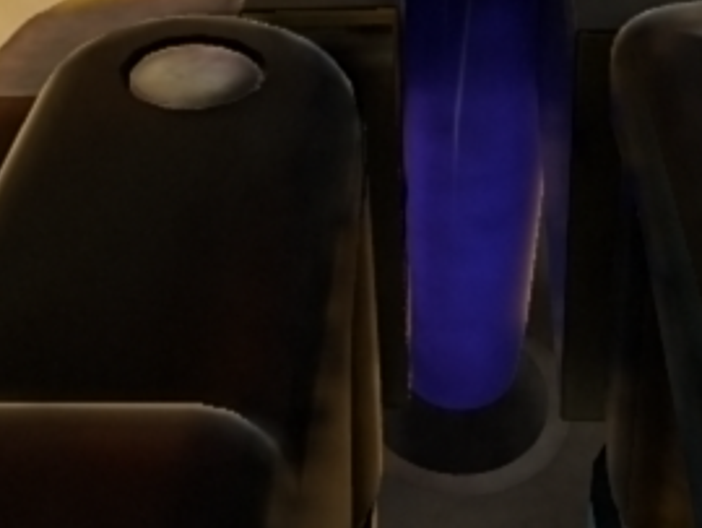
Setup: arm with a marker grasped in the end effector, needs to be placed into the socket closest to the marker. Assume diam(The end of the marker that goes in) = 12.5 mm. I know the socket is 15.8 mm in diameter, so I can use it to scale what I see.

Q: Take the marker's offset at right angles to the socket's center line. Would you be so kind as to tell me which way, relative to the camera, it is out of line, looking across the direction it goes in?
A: Away from the camera
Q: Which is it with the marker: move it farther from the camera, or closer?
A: Move it closer to the camera, 0.7 mm.
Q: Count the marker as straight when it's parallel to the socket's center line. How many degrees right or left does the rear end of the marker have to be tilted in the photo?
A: 4° right.
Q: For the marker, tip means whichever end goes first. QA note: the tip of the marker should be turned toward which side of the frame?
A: Left
